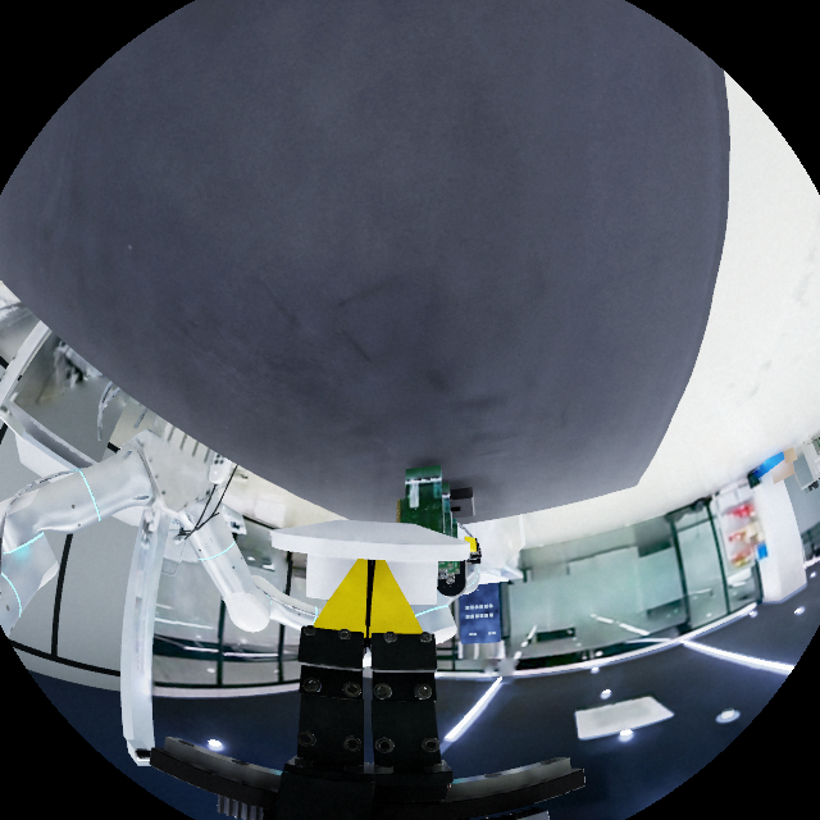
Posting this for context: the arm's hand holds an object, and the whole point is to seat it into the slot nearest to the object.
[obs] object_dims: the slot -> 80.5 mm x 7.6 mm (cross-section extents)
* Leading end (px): (376, 524)
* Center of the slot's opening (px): (436, 510)
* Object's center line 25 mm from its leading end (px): (376, 526)
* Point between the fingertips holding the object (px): (373, 565)
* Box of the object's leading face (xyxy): [344, 519, 409, 529]
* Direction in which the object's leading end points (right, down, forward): [-0.09, 0.31, 0.95]

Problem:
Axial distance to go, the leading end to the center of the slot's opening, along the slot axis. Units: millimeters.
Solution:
Hard to tell from nearly end-on: probably 166 to 221 mm. A side view would help.
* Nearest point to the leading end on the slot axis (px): (402, 525)
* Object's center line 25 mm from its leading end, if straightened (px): (367, 527)
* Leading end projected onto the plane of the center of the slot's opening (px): (420, 511)

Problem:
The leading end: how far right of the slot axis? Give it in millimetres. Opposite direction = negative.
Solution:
-28

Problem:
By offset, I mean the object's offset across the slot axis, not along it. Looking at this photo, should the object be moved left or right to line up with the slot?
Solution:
It should be moved right.

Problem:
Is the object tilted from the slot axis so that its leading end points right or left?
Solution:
Left

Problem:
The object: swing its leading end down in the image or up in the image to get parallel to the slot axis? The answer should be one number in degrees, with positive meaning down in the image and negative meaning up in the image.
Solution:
-4

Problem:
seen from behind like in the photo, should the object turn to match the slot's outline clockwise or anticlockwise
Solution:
anticlockwise
